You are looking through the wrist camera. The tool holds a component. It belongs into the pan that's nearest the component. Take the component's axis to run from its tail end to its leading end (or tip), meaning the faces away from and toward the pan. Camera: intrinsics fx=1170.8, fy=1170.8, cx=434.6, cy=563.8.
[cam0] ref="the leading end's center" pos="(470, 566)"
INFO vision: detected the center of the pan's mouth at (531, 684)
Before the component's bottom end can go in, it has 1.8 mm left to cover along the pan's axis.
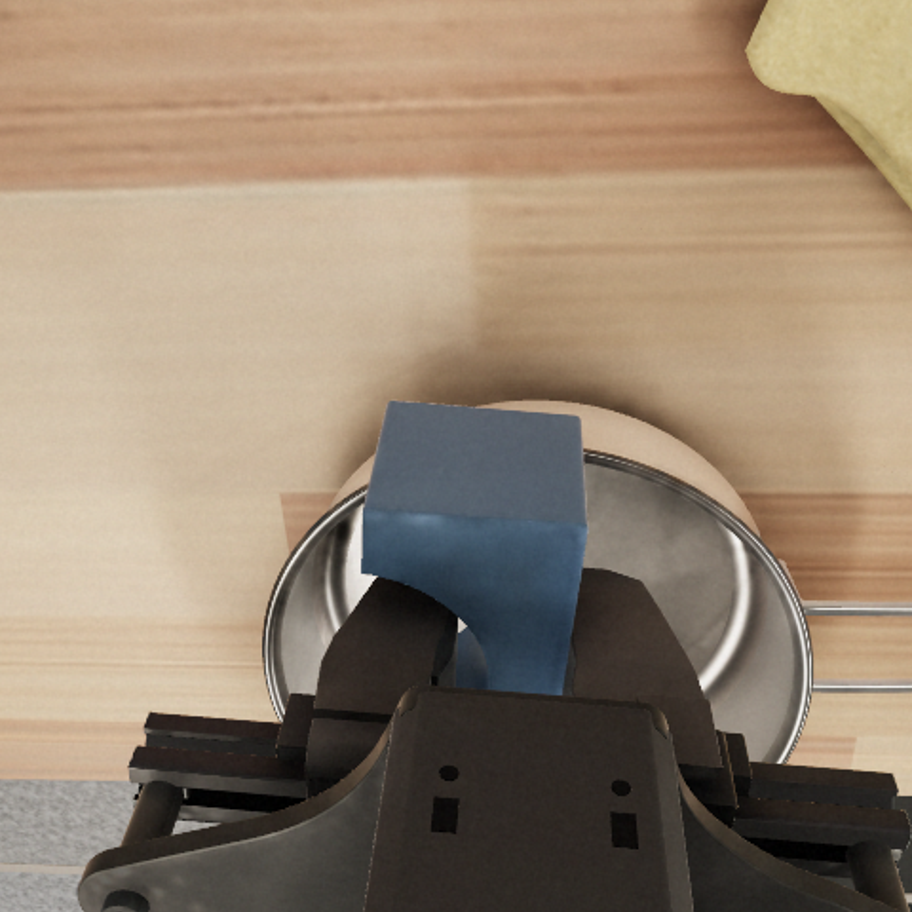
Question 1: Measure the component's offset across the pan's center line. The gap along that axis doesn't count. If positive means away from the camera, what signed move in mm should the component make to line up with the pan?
+26.6 mm
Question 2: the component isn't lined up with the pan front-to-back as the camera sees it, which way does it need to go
back, away from the camera
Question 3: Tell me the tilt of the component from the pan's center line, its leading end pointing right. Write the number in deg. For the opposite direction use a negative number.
-1
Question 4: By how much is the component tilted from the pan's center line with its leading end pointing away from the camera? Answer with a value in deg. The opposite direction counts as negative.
-1
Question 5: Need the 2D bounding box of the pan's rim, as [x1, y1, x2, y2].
[276, 458, 798, 858]
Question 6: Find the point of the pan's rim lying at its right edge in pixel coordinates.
(797, 705)
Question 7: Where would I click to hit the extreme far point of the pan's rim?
(514, 857)
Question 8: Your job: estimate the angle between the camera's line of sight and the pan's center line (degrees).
42
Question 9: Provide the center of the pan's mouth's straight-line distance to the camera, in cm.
21.4 cm
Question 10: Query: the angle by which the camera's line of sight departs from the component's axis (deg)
37
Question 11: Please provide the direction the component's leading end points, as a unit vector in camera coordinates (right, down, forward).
[0.07, -0.60, 0.80]
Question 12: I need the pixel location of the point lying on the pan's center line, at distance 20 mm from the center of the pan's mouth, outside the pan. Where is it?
(528, 763)
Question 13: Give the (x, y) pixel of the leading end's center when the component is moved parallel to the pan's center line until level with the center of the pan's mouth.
(471, 560)
